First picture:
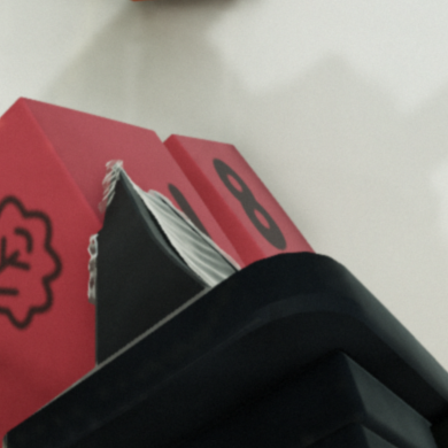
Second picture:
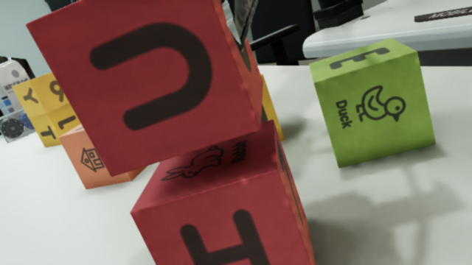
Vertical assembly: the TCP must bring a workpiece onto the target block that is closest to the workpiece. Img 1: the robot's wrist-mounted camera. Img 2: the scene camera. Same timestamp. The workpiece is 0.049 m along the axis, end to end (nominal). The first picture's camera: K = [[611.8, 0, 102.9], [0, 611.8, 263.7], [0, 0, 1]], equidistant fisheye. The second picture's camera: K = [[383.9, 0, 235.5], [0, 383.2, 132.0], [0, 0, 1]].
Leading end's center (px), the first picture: [133, 277]
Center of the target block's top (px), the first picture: [160, 269]
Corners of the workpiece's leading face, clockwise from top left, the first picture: [18, 249], [154, 129], [274, 310], [113, 413]
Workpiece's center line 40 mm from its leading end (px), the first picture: [28, 296]
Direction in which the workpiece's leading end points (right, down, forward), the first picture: [0.51, -0.07, 0.85]
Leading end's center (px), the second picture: [196, 124]
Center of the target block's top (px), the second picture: [210, 159]
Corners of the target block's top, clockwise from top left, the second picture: [164, 152], [273, 118], [279, 169], [128, 213]
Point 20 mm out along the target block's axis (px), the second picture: [190, 109]
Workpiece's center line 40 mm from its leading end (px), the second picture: [148, 14]
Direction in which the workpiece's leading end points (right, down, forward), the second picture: [0.35, 0.87, 0.34]
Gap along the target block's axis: 14.4 mm
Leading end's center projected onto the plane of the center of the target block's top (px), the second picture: [211, 159]
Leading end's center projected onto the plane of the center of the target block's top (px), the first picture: [159, 269]

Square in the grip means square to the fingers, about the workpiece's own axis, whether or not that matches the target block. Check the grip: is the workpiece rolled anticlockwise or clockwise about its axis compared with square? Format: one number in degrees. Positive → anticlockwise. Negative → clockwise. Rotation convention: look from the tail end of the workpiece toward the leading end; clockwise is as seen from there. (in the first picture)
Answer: -2

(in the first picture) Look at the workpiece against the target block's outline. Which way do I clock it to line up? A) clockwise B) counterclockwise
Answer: B

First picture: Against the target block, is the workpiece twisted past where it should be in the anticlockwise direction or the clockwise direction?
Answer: clockwise

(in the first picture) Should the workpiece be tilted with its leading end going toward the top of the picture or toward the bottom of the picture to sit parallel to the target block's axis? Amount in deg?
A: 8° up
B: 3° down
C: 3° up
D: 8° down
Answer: C

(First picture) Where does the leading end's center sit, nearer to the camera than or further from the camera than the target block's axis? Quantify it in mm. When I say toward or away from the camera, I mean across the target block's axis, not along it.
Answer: Further, 0.3 mm

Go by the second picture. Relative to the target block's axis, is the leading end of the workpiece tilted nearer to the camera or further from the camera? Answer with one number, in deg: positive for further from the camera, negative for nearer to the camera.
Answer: 3

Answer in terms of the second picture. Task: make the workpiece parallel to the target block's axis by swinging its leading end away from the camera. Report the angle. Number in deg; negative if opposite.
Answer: -3
